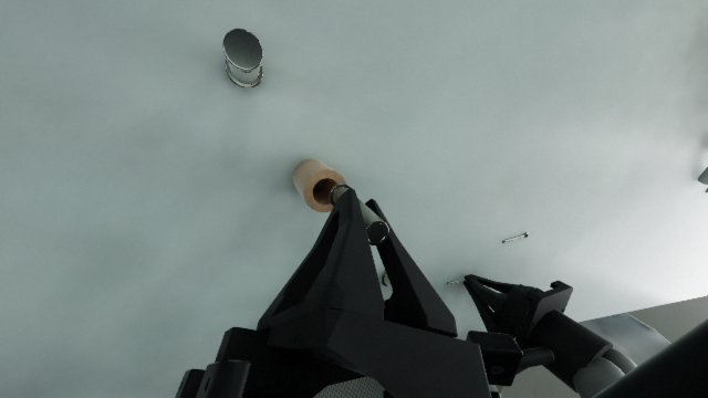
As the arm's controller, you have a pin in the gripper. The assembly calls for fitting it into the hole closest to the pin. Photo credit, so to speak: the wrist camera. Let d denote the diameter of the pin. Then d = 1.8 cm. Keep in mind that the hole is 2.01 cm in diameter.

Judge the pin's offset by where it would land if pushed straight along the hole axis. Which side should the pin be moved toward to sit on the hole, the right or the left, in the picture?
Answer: left
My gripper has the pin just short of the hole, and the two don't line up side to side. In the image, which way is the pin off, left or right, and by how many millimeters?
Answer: Right, 6.8 mm
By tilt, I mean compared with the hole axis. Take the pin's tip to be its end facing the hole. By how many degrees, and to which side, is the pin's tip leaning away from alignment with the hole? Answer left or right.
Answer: 4 degrees, right
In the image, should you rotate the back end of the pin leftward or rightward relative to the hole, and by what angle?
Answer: Rightward, 4°
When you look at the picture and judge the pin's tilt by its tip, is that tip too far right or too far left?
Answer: The tip is too far right.
